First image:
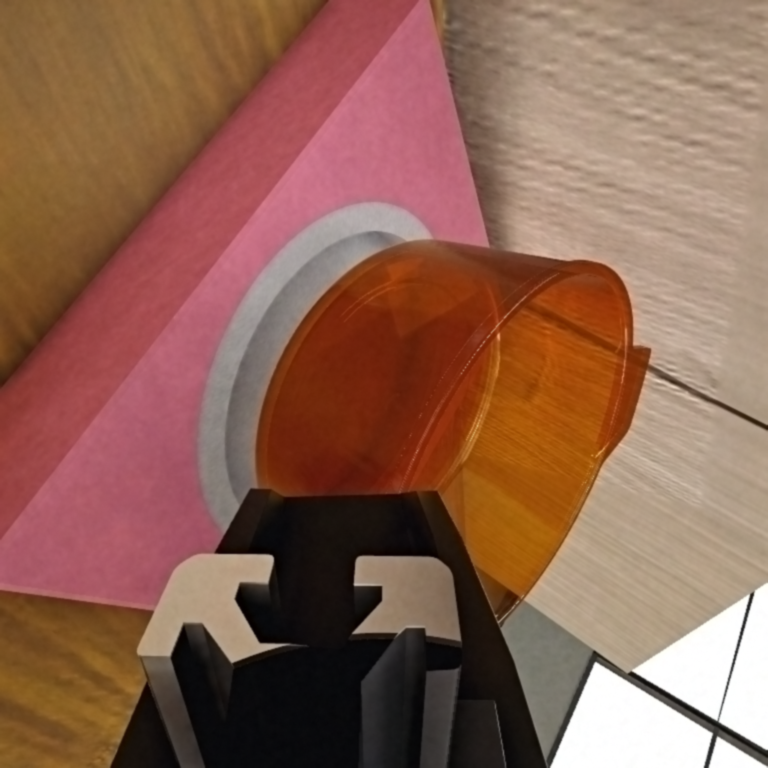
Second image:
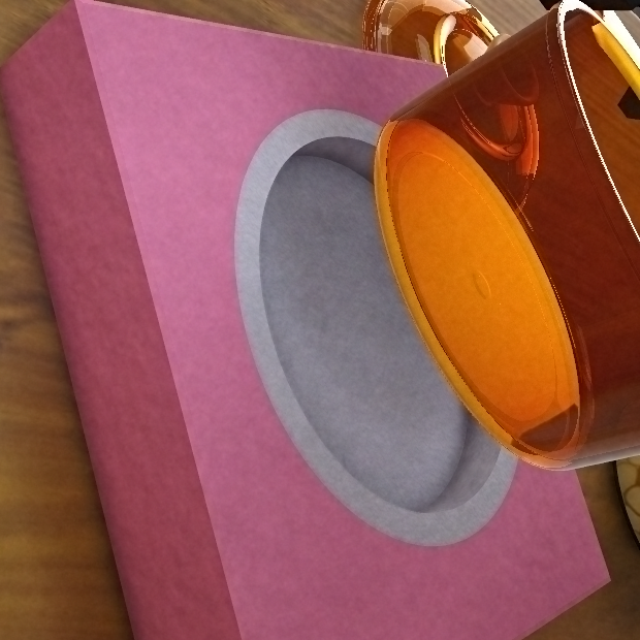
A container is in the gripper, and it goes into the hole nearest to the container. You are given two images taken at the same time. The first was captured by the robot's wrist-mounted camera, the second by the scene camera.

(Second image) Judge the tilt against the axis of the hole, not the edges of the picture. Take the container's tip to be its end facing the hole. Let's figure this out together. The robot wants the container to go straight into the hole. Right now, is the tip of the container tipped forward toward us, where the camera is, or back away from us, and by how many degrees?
Forward toward us, 8 degrees.

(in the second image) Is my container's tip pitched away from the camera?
No.

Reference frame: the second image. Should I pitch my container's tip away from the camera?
Yes.

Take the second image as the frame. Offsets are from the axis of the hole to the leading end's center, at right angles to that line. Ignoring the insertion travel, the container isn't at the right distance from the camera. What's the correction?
Bring it closer to the camera.

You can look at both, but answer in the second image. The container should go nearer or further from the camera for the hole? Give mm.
Nearer, 6.7 mm.

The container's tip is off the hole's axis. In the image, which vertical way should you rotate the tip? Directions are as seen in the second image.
Up

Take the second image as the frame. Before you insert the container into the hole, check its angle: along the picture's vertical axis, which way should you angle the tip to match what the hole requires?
Up
